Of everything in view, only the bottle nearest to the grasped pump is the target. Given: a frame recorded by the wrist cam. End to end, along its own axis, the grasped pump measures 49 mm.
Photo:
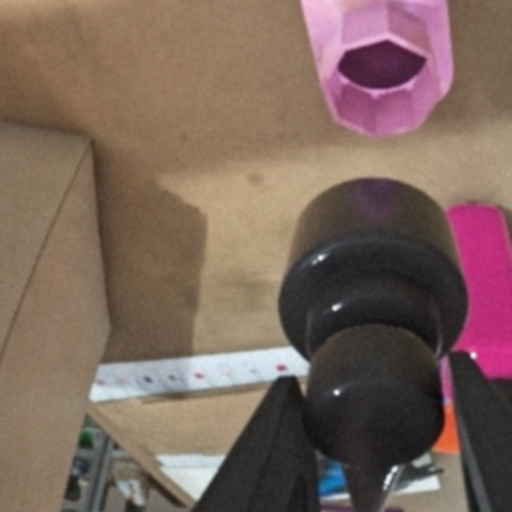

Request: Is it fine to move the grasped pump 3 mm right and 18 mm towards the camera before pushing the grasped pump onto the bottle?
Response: Not yet. Swing the grasped pump's back end 14° away from the camera, pivoting on its leading end. Then make that move, and slide it straight on.
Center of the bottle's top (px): (381, 88)
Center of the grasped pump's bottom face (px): (373, 253)
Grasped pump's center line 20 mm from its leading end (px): (373, 310)
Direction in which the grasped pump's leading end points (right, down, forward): [0.04, -0.47, 0.88]
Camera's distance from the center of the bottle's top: 14.5 cm
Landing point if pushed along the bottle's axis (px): (371, 148)
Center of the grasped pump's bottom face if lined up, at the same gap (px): (386, 187)
